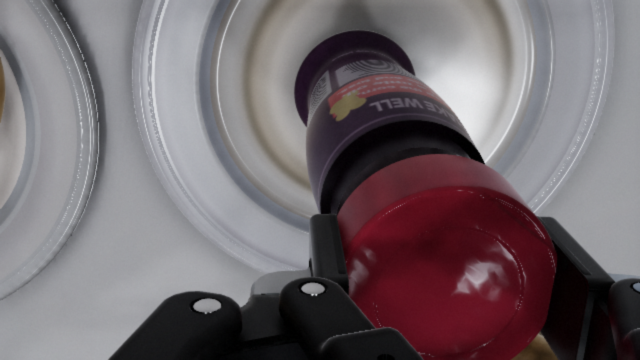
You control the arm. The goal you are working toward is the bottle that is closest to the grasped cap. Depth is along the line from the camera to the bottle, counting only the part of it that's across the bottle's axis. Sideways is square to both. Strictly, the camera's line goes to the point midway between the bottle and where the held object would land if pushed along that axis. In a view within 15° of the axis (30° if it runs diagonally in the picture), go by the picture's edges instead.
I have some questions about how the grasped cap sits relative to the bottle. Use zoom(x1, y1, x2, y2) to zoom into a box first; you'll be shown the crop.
zoom(280, 10, 630, 360)
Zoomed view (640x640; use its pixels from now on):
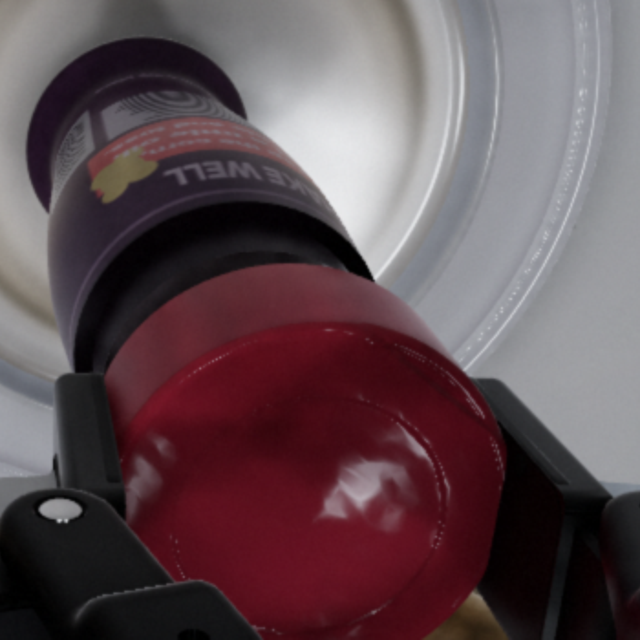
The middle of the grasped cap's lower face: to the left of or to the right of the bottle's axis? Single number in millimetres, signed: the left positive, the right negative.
-0.4
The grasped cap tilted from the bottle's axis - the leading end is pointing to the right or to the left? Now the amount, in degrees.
right, 1°
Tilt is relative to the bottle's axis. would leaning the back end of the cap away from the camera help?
yes
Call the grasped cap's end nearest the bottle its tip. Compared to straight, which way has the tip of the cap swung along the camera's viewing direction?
Away from the camera
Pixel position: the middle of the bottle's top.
(247, 385)
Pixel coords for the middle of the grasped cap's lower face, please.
(273, 436)
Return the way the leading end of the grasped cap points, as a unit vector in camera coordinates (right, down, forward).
[-0.05, -0.38, 0.92]
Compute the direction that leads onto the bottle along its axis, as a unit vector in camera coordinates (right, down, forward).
[-0.10, -0.44, 0.89]
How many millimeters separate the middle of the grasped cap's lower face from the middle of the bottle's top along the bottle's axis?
13.9 mm
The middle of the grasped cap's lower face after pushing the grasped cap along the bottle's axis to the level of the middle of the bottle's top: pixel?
(249, 385)
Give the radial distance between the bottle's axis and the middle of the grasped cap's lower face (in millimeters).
0.4 mm
